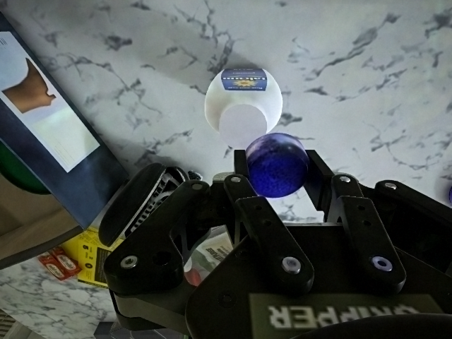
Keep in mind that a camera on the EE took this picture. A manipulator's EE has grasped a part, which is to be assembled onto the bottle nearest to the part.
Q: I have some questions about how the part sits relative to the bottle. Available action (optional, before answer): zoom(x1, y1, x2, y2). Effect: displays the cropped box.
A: zoom(170, 40, 360, 230)
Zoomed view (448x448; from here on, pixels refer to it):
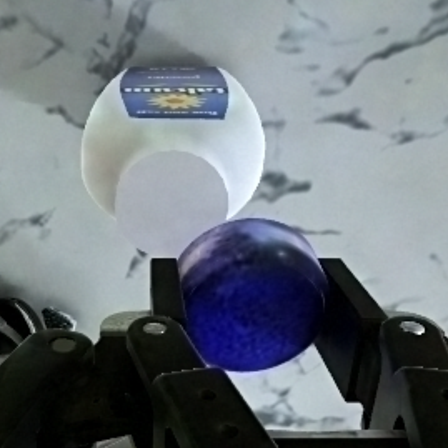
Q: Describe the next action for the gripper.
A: Tilt the part's back end 3.0° left and 7.0° towards the camera, pivoting on its leading end. Shift the part 18.7 mm left and 10.3 mm towards the camera. Then slide it straight on.
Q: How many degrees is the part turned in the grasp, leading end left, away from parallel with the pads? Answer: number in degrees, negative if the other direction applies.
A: 0.3
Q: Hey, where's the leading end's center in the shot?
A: [243, 282]
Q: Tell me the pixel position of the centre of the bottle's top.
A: [171, 206]
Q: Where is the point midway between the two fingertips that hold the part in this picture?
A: [241, 288]
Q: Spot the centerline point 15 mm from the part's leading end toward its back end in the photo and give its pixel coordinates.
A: [252, 316]
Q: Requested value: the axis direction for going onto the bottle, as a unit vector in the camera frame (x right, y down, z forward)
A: [0.06, -0.50, 0.87]
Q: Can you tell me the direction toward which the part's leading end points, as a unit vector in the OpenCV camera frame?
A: [-0.01, -0.59, 0.81]
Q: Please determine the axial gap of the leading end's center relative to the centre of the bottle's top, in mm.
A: 36.4 mm
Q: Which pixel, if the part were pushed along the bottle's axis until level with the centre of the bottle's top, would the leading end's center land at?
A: [232, 230]
